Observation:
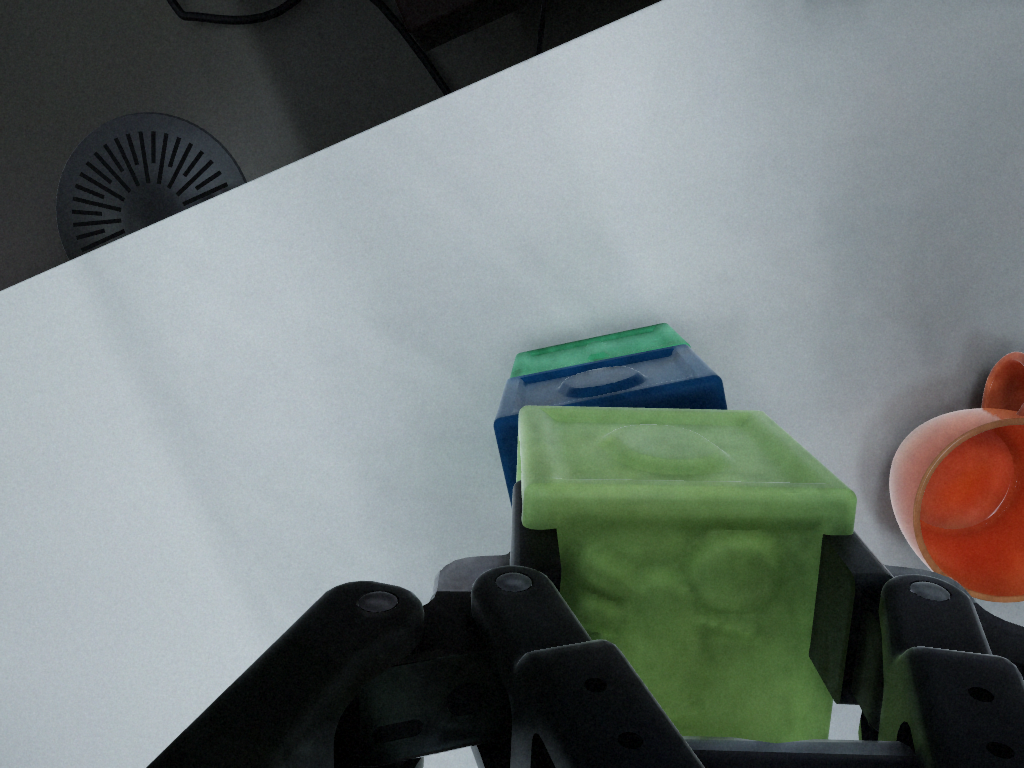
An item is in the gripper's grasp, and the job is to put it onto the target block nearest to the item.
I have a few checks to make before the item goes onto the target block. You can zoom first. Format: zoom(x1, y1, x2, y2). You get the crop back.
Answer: zoom(440, 260, 880, 700)
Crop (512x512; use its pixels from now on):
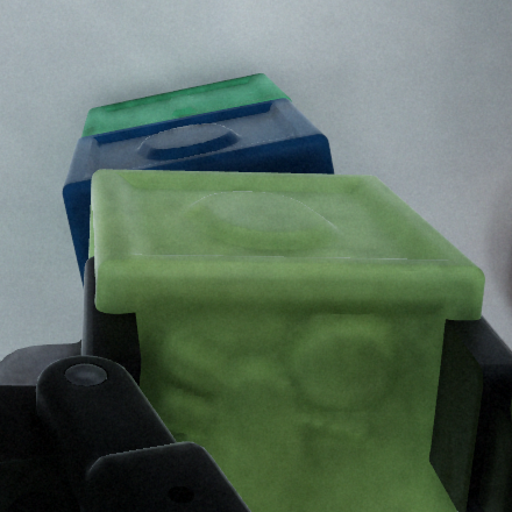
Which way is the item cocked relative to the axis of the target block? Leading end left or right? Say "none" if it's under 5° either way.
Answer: none
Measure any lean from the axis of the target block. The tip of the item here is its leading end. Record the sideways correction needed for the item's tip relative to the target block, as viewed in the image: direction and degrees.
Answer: Right, 3.0°
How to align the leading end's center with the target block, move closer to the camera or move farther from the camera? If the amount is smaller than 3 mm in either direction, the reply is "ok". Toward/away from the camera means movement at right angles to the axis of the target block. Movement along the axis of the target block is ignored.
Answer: ok
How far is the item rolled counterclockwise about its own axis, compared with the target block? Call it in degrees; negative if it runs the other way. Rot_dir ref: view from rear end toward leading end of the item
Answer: -13.6
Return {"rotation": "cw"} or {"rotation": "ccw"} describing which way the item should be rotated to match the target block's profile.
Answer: {"rotation": "ccw"}
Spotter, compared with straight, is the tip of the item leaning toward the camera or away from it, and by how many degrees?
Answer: Toward the camera, 3.0°
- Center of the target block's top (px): [218, 290]
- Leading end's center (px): [226, 304]
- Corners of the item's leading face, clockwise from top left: [89, 166], [378, 173], [354, 434], [81, 429]
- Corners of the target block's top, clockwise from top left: [59, 186], [329, 133], [373, 392], [114, 436]
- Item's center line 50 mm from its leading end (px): [275, 432]
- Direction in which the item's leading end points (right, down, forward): [-0.01, -0.22, 0.98]
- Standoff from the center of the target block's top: 9 mm
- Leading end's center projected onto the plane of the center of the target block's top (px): [222, 290]
